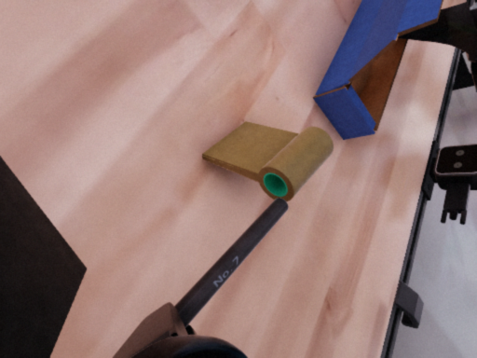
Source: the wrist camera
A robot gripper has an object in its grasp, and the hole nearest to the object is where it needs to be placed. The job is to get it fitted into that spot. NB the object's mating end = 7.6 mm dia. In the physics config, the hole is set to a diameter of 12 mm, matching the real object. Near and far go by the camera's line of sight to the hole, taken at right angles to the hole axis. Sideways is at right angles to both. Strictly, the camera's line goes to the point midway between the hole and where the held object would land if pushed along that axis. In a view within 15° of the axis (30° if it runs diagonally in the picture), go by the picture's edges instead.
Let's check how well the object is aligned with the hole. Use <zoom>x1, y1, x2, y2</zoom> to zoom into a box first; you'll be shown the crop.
<zoom>230, 150, 340, 260</zoom>
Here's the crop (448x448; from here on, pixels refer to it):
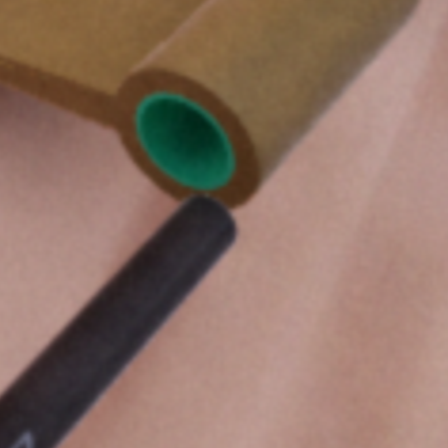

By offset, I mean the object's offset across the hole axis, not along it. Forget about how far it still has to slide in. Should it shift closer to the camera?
No

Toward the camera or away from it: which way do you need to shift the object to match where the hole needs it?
Away

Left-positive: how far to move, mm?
8 mm

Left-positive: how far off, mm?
-8 mm

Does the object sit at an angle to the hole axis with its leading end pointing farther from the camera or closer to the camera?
closer

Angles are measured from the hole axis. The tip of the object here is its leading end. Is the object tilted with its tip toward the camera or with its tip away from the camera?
It's tilted 4.5° with its tip toward the camera.
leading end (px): [218, 210]
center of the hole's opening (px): [183, 142]
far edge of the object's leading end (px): [206, 222]
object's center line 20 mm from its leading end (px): [107, 334]
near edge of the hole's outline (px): [206, 116]
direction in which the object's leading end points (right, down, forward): [0.63, -0.59, 0.50]
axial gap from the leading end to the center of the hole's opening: 0.8 cm
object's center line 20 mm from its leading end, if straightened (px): [112, 328]
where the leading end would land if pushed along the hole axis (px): [257, 168]
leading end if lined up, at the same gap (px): [144, 182]
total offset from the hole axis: 1.0 cm
